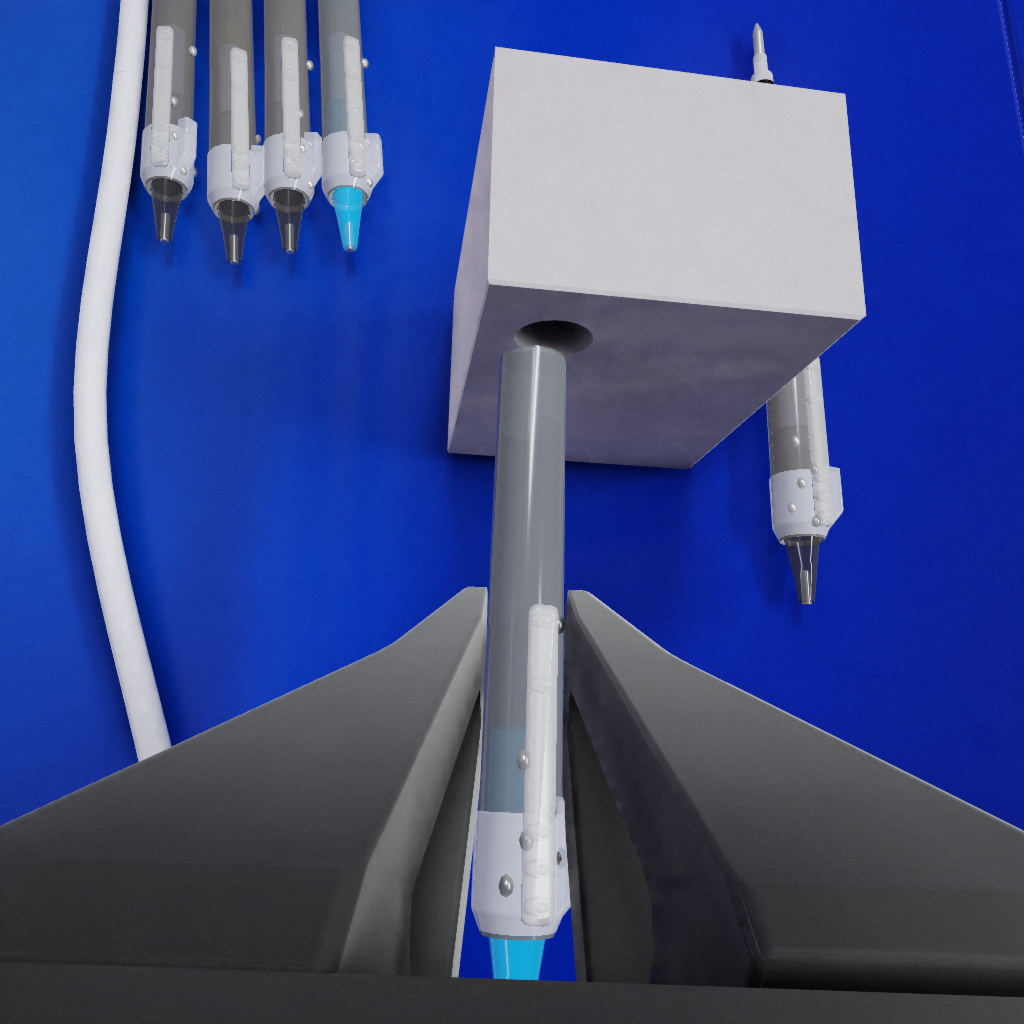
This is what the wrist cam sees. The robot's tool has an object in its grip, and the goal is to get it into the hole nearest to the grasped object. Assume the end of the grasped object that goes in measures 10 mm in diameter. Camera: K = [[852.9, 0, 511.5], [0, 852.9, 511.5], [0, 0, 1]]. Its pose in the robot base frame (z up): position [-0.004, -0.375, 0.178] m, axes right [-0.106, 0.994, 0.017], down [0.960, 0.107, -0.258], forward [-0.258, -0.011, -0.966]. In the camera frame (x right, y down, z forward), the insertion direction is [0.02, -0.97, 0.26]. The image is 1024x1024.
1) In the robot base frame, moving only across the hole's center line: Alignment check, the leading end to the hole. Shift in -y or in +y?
+y

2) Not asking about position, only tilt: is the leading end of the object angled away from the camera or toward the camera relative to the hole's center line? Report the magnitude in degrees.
Away, 3°

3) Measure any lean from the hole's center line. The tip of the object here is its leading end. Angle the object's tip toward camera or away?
toward

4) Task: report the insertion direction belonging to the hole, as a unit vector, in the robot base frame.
[-1.00, -0.08, 0.00]

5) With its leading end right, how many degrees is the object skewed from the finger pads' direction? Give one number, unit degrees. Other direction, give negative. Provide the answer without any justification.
0

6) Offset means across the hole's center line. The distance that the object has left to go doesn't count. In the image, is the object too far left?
Yes

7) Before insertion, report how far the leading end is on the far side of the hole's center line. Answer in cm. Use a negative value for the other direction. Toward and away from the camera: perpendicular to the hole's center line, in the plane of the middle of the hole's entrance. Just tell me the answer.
+0.05

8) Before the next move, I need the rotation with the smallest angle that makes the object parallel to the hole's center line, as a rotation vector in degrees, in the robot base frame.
[0, 3, 1]

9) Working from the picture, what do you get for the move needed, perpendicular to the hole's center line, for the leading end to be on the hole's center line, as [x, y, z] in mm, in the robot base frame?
[-0.3, 3.0, 0.7]
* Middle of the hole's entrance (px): [553, 338]
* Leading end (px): [532, 361]
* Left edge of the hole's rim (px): [514, 338]
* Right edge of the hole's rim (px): [593, 339]
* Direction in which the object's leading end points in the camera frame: [0.03, -0.95, 0.31]
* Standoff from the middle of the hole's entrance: 0.34 cm
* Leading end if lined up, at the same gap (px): [553, 360]
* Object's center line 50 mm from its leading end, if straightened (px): [526, 704]
